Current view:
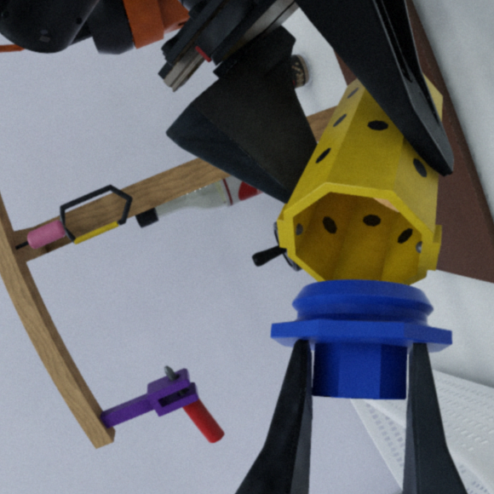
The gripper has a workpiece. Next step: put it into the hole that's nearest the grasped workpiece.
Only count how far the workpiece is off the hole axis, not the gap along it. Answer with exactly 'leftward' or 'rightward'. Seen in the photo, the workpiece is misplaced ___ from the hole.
rightward

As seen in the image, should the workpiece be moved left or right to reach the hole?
Left

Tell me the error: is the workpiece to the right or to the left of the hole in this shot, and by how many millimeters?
To the right, 5.3 millimeters

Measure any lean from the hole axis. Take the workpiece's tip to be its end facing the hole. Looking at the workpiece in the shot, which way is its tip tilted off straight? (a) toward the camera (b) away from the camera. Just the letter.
a

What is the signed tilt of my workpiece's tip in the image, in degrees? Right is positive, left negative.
-11°

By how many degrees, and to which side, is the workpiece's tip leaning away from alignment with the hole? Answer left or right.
11 degrees, left

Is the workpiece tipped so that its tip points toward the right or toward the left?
Its tip points toward the left.
